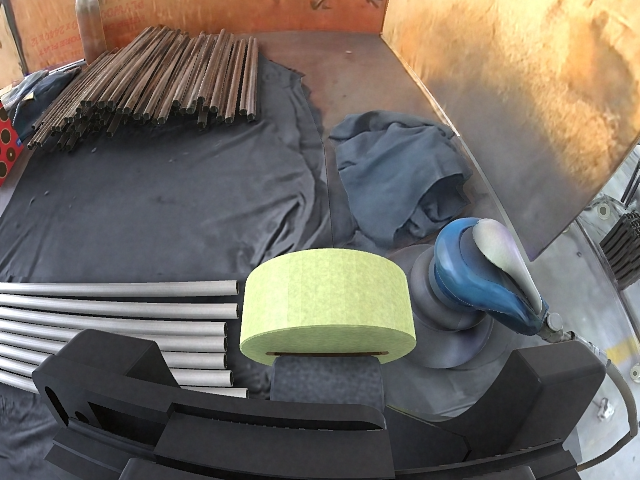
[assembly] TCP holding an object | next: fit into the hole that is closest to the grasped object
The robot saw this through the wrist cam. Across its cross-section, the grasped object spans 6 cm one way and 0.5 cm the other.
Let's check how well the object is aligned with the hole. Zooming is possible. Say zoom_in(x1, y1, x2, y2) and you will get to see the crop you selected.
zoom_in(220, 250, 440, 470)
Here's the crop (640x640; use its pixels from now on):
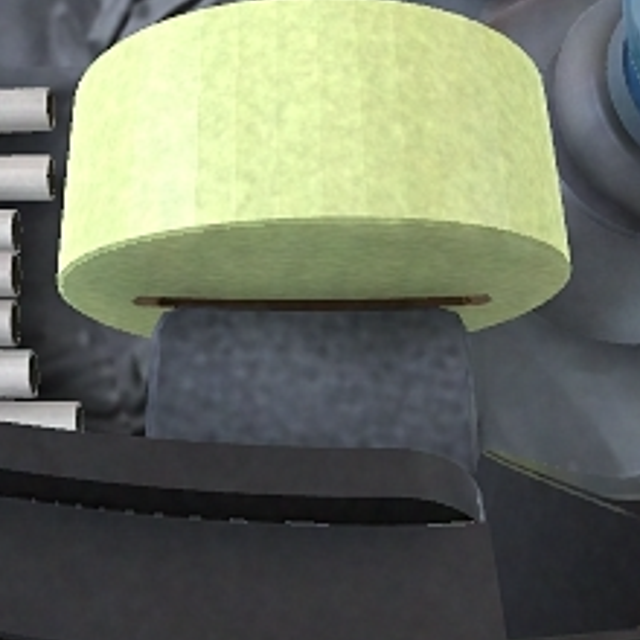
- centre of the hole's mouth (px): (315, 304)
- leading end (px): (311, 306)
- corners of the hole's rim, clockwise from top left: (151, 297), (477, 295), (469, 305), (154, 306)
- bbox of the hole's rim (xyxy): [151, 295, 477, 306]
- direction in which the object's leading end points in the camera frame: [0.00, -0.74, 0.67]
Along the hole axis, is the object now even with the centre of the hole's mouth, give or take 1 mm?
yes
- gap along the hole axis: 0.5 mm
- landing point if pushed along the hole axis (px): (311, 304)
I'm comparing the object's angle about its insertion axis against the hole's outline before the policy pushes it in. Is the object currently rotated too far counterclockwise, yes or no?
Yes.
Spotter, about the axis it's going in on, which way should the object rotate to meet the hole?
Clockwise
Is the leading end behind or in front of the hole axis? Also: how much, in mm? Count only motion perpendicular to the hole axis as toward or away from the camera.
Hard to tell from this view: probably between 4.0 mm in front and 6.0 mm behind. A closer look or another angle would help.
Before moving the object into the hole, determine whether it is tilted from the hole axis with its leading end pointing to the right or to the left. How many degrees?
right, 1°
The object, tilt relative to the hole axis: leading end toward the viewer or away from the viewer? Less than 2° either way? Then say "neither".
away
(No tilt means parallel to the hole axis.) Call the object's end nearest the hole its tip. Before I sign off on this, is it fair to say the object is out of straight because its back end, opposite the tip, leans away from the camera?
No
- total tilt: 7°
